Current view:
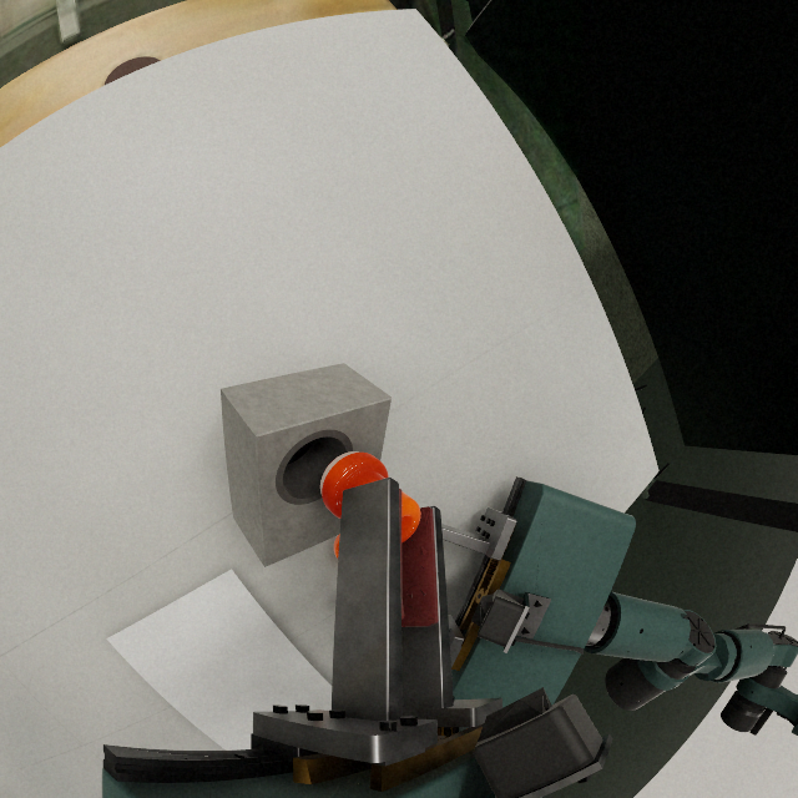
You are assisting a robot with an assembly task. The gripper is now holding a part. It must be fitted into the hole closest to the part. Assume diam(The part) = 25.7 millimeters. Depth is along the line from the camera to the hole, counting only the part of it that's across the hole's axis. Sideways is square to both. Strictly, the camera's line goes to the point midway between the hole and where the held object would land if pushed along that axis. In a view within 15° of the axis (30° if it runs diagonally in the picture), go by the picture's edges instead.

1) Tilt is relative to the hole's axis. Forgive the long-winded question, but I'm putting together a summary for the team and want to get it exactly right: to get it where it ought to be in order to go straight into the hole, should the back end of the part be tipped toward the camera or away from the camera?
Away
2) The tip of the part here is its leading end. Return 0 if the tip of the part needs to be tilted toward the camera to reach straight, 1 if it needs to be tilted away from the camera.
0
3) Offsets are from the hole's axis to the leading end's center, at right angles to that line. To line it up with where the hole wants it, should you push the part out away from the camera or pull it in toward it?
Pull in
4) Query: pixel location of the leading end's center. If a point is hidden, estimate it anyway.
(344, 477)
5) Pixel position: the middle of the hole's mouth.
(315, 468)
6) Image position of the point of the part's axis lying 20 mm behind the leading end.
(375, 503)
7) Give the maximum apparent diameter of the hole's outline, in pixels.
74
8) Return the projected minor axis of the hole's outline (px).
48
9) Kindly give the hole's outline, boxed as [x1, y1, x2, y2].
[282, 437, 346, 498]
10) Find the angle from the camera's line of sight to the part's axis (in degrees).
43.5
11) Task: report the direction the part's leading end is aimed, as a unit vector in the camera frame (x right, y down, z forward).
[-0.62, -0.31, 0.72]
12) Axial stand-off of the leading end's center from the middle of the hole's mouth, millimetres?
3.6 mm
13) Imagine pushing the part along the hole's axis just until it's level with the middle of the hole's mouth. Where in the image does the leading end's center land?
(339, 471)
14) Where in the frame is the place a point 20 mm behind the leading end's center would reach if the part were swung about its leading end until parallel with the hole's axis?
(377, 509)
